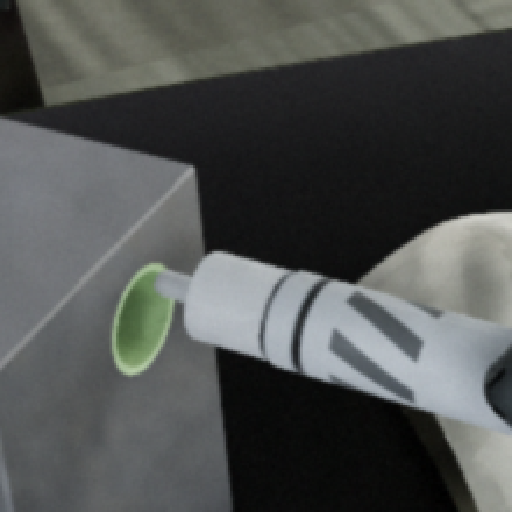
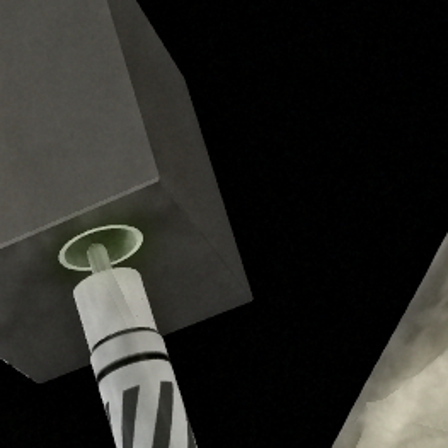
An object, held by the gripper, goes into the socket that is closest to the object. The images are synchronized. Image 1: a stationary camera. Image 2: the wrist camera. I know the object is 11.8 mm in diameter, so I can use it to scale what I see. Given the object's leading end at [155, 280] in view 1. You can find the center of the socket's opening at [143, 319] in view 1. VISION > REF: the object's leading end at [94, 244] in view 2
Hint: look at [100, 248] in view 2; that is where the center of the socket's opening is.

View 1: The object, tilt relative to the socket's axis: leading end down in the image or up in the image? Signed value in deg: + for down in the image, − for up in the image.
0

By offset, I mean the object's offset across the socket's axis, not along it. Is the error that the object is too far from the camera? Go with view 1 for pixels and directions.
No

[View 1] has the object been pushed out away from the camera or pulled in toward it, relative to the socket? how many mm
pulled in toward the camera, 3.6 mm

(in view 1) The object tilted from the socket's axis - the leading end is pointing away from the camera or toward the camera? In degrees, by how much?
toward, 2°

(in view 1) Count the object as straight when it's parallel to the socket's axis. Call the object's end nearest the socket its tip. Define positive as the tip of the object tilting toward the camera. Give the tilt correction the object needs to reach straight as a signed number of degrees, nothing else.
-2
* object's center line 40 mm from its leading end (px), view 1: [450, 364]
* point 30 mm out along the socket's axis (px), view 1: [354, 380]
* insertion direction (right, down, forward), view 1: [-0.81, -0.31, 0.49]
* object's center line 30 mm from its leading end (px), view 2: [146, 415]
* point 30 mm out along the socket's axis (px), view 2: [147, 413]
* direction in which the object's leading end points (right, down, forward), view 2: [-0.27, -0.93, 0.26]
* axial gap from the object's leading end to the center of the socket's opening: 0.21 cm
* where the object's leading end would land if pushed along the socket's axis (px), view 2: [91, 232]
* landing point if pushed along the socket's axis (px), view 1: [141, 276]
